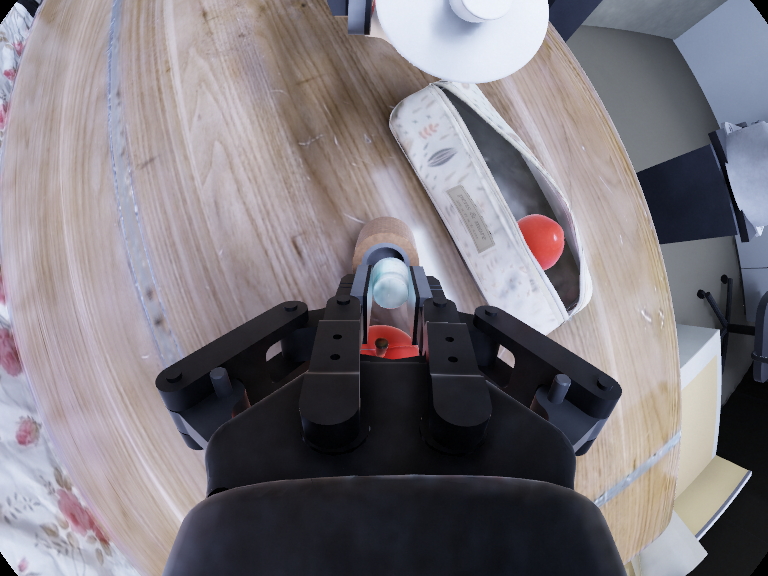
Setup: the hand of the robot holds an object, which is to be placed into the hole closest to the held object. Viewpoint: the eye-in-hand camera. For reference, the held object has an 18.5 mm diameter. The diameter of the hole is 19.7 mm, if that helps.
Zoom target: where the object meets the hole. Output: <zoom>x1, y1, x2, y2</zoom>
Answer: <zoom>350, 210, 450, 310</zoom>
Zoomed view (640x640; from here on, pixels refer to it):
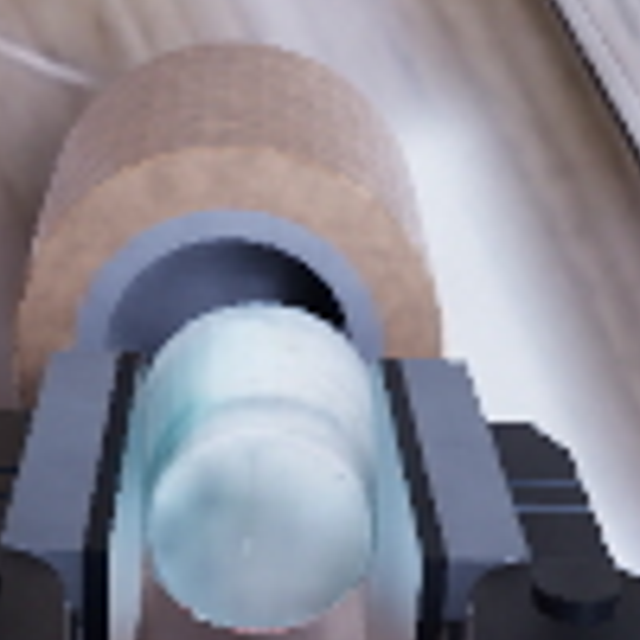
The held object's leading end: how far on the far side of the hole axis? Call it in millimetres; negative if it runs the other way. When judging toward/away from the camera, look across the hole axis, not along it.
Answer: 3.0
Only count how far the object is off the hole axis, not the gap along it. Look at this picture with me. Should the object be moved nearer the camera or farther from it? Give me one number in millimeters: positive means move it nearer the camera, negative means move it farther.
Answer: +3.0 mm
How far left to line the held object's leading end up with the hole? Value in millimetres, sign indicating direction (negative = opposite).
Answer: 2.4
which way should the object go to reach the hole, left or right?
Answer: left
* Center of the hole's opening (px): (228, 355)
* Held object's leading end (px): (258, 414)
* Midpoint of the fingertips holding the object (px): (255, 509)
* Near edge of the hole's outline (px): (229, 238)
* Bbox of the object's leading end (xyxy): [140, 305, 376, 518]
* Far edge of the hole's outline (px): (227, 466)
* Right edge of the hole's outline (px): (352, 357)
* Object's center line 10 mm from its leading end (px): (259, 472)
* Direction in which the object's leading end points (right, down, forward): [0.01, -0.46, 0.89]
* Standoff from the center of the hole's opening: 4.5 mm
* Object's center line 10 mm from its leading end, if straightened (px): (258, 472)
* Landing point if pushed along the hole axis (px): (258, 390)
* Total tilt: 0 deg
